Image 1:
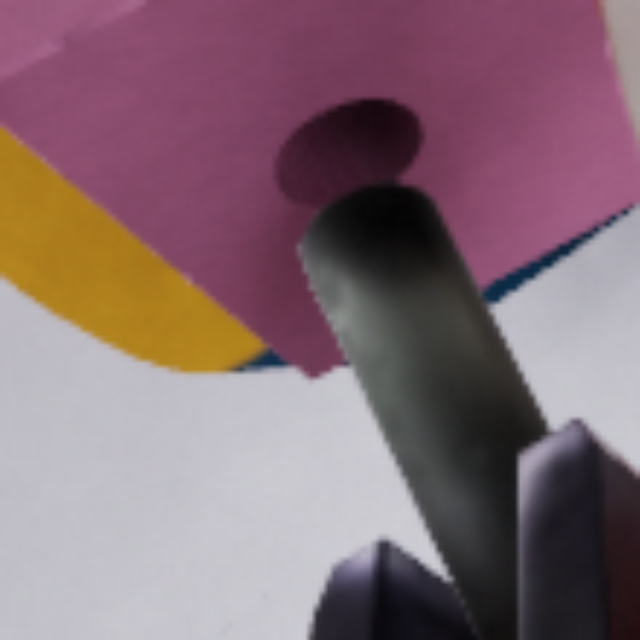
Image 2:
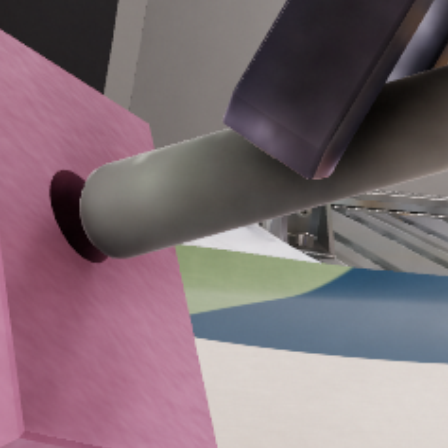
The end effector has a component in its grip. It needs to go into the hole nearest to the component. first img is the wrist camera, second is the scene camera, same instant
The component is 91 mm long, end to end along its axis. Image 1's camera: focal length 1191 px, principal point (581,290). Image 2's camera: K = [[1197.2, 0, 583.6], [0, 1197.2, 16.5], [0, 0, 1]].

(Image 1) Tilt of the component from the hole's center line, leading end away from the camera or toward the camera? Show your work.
If it were straight, the component would be seen about 56° from end-on
It's seen about 67° from end-on
Its back end leans 67 - 56 = 11° away from the camera, so its leading end points toward the camera
Answer: Toward
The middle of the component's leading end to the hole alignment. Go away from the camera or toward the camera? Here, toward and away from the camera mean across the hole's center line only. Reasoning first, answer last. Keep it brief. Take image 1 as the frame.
Image 1: leading end at (352,199), hole at (350,155)
Image 2: leading end at (93,218), hole at (81,216)
Let g be the gap along the axis, d the offset away from image 1's camera, and s the offset to the right in image 1
s ≈ -1.8 mm
In image 1 it looks 4.3 mm out along the axis: 0.81 g + 0.59 d + 0.01 s = 4.3
In image 2 it looks 1.4 mm out along the axis: 0.89 g - 0.28 d + 0.35 s = 1.4
Solving: g = 3.2 mm, d = 2.9 mm
Answer: Toward
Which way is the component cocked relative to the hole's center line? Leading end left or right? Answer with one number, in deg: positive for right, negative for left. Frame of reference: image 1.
0
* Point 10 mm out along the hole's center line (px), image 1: (385,227)
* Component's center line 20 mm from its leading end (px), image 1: (432,362)
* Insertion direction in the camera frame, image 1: [-0.45, -0.78, 0.43]
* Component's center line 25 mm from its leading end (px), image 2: (229,179)
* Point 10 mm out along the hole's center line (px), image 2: (134,190)
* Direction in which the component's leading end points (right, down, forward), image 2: [-0.95, 0.28, 0.16]
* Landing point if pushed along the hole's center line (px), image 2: (76,226)
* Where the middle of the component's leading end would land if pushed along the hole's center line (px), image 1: (341,177)
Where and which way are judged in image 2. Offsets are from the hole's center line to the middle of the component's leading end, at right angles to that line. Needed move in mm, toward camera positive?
-3.2 mm
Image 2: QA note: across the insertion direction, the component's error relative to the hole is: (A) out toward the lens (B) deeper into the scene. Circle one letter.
A
